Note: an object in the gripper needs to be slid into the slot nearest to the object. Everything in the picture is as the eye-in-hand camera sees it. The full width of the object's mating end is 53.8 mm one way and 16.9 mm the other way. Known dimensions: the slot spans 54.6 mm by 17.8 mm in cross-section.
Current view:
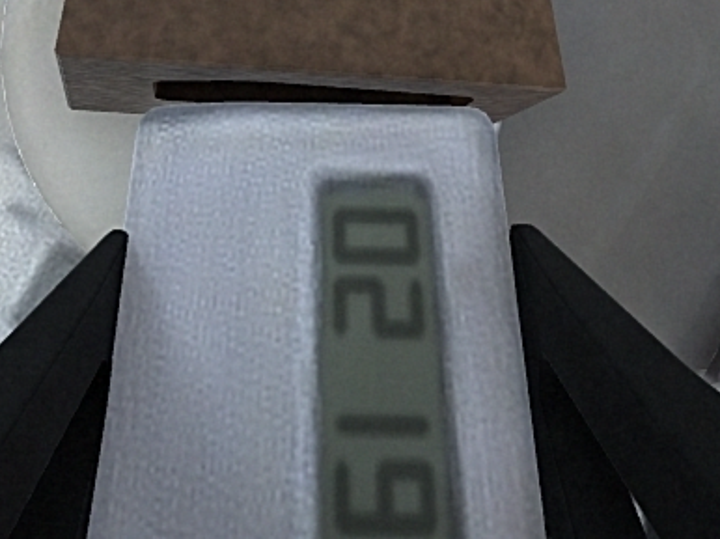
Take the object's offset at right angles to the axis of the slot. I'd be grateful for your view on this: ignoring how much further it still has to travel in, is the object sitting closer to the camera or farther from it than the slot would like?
closer
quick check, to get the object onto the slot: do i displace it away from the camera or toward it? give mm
away from the camera, 10.9 mm
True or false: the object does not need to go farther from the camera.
False
